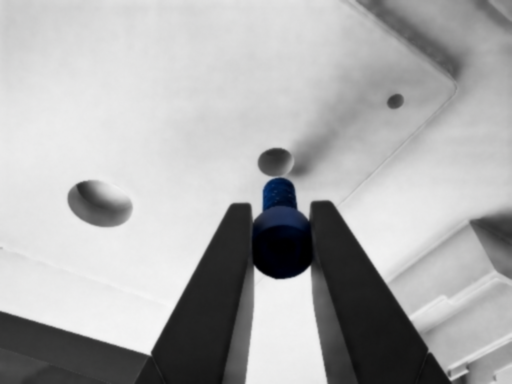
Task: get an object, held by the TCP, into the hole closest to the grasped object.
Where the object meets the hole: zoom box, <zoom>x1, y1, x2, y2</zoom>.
<zoom>170, 120, 380, 330</zoom>
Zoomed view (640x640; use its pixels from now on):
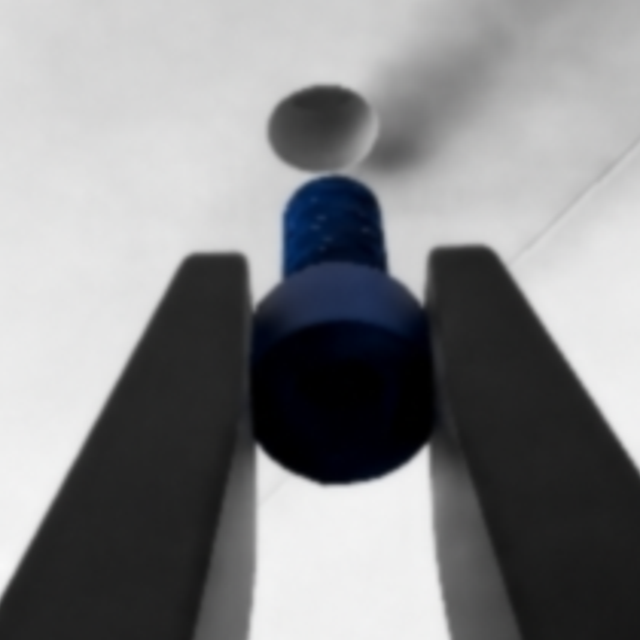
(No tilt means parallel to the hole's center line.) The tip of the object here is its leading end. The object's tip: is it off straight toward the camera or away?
Away, by 15°.
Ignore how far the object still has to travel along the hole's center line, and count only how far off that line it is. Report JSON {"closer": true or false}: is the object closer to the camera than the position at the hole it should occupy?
{"closer": false}
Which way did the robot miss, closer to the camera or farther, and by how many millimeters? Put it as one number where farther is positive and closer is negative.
+4.9 mm
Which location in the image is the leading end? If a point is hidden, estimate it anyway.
[332, 217]
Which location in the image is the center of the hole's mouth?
[322, 130]
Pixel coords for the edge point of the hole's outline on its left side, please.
[268, 134]
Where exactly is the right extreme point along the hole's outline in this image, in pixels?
[376, 126]
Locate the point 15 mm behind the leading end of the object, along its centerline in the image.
[337, 305]
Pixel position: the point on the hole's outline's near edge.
[319, 86]
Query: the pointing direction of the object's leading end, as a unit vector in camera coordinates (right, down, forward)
[0.03, -0.43, 0.90]
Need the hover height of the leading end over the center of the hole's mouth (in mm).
5.4 mm
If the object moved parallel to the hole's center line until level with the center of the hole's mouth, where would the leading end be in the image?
[329, 176]
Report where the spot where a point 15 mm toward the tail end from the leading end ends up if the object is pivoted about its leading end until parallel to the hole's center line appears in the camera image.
[342, 349]
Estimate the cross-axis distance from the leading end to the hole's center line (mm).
4.9 mm
